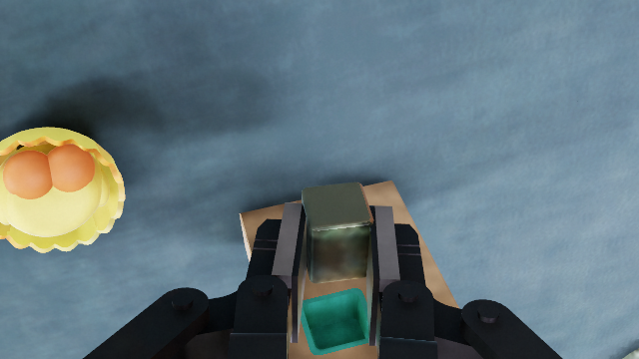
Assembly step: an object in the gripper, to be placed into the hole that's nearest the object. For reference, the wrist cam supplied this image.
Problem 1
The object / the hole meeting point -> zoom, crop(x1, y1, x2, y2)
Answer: crop(180, 119, 420, 359)
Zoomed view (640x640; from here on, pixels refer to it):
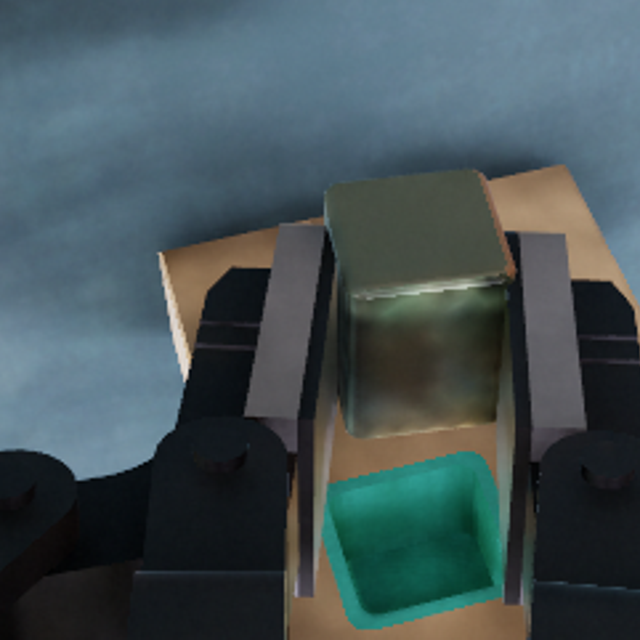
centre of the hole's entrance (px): (419, 537)
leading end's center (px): (413, 376)
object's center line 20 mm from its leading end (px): (417, 246)
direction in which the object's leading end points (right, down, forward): [-0.01, 0.76, 0.65]
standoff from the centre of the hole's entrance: 29 mm
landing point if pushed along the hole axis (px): (421, 534)

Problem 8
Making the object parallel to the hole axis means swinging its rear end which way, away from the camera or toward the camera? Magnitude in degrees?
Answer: toward, 1 degree

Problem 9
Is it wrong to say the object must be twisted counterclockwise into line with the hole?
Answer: No

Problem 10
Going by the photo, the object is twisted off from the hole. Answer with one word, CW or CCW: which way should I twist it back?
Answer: CCW

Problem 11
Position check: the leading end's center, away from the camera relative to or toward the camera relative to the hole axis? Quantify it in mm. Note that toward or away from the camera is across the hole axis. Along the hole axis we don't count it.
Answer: 0 mm

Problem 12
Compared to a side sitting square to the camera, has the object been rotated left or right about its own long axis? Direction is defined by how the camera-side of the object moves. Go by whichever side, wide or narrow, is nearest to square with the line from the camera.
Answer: right

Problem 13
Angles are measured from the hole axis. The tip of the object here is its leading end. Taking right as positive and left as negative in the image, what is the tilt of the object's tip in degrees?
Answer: -3°

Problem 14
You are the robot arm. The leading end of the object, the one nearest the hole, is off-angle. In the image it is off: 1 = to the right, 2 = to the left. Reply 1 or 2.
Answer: 2

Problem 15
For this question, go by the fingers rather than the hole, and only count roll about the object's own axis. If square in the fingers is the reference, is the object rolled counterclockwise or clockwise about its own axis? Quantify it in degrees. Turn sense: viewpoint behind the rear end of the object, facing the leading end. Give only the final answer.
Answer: counterclockwise, 12 degrees
